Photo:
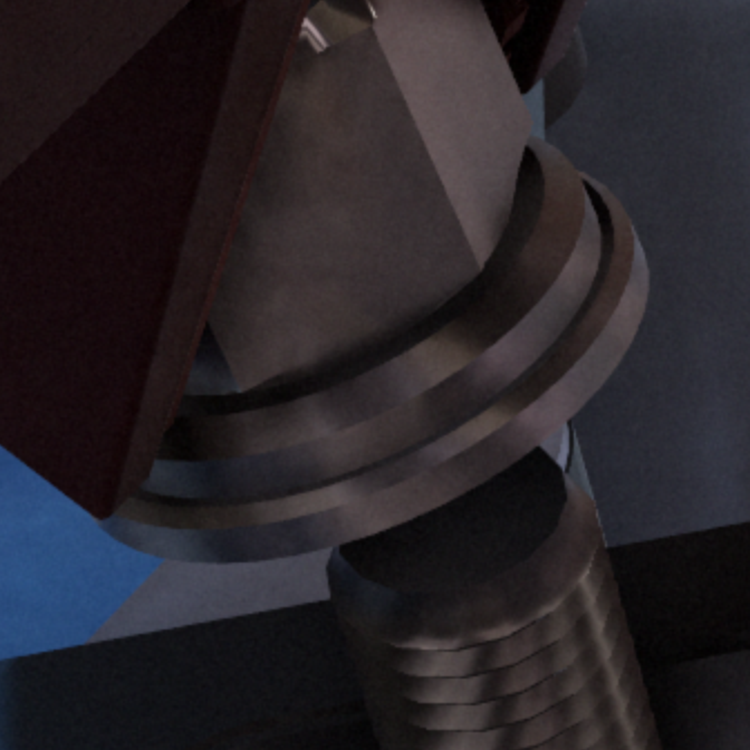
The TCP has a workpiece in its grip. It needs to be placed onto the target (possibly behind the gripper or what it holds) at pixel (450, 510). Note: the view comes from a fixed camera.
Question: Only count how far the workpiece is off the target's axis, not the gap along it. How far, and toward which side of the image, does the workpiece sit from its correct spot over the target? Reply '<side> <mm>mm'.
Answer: left 2.4mm

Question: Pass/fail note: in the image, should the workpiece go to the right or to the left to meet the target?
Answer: To the right

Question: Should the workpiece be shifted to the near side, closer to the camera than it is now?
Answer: Yes

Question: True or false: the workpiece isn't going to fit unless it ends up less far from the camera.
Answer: True

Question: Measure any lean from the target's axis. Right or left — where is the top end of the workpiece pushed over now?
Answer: It is pushed over to the left.

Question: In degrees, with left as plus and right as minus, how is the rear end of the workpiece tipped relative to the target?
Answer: +7°

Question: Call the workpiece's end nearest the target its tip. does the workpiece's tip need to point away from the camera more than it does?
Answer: yes
